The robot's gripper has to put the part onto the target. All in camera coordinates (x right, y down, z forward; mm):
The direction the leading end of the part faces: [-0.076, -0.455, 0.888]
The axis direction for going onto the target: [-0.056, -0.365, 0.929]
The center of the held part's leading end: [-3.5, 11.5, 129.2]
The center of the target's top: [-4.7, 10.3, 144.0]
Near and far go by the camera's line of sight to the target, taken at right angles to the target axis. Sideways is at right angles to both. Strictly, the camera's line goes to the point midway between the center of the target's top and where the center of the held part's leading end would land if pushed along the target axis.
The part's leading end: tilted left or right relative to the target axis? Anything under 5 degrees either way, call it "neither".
neither
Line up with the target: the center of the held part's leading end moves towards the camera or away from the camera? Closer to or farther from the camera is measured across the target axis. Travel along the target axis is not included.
away
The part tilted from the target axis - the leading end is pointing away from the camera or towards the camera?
towards
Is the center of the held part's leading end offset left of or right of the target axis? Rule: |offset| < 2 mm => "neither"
neither
